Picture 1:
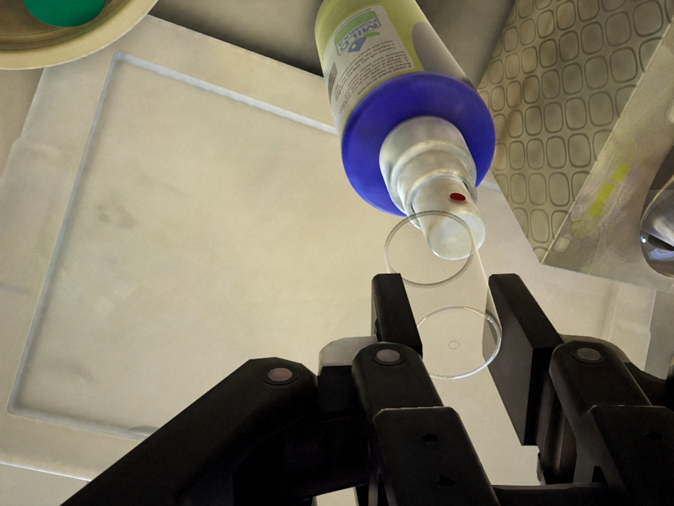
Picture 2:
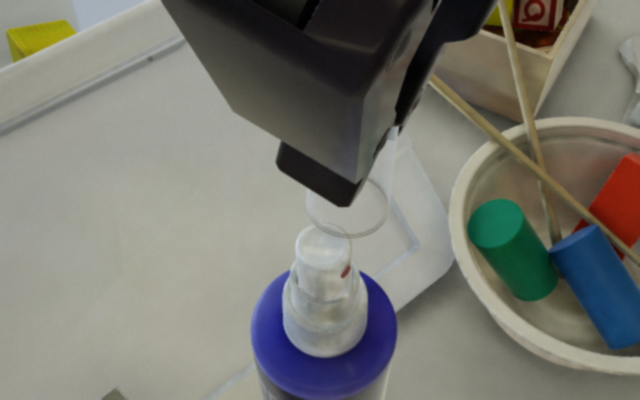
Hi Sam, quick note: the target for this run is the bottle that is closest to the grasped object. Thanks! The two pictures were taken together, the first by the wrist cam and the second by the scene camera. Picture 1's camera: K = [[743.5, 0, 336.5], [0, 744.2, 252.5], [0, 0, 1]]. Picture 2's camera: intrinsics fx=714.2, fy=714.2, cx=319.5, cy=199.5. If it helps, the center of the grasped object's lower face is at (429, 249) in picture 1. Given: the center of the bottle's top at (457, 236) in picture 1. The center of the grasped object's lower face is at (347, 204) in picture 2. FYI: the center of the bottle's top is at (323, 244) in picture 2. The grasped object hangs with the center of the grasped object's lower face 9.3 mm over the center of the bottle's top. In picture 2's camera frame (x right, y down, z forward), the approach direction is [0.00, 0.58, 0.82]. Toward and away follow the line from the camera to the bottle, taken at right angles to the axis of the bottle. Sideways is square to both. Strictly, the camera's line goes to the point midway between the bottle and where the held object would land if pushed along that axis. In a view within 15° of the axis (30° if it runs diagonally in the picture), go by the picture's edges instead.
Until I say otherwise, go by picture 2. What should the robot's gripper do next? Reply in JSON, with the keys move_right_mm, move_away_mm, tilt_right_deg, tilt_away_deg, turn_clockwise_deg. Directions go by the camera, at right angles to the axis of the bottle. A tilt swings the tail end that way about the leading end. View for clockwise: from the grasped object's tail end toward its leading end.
{"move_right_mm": -6.3, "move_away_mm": -7.6, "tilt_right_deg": -1, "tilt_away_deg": -3, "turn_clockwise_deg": 0}
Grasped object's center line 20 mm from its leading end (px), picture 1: (441, 297)
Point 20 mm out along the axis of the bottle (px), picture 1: (476, 279)
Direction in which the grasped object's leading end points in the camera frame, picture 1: [-0.04, -0.55, 0.83]
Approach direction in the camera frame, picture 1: [-0.09, -0.54, 0.83]
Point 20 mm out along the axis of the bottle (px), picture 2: (324, 204)
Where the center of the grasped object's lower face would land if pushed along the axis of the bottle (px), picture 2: (346, 223)
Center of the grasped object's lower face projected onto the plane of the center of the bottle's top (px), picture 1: (422, 230)
